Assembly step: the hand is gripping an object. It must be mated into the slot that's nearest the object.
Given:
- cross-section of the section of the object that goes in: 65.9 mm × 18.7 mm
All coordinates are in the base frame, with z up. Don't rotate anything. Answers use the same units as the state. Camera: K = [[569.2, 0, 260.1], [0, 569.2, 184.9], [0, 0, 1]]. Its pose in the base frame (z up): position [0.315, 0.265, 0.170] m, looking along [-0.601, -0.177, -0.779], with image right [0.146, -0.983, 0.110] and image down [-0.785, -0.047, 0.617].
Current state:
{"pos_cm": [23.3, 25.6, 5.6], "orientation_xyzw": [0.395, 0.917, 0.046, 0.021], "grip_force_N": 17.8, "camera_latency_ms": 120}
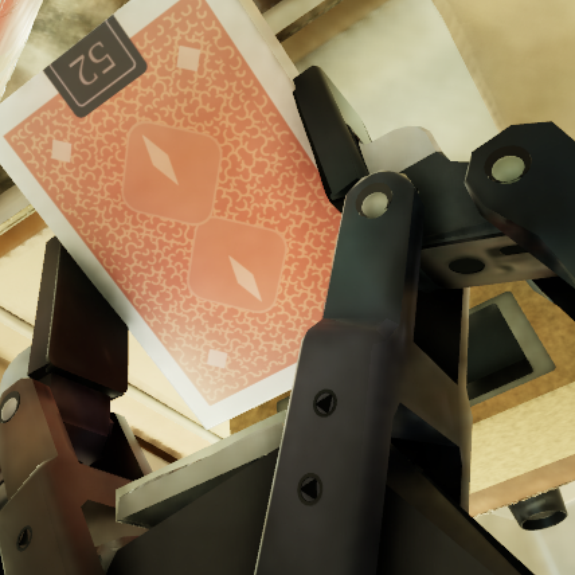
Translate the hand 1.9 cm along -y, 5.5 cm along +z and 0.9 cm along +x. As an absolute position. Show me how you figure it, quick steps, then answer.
Now at [23.3, 25.6, 5.6]
Move by [0.9, -1.9, 5.5]
x: 23.3 + 0.9 = 24.2
y: 25.6 - 1.9 = 23.7
z: 5.6 + 5.5 = 11.1
Answer: [24.2, 23.7, 11.1]
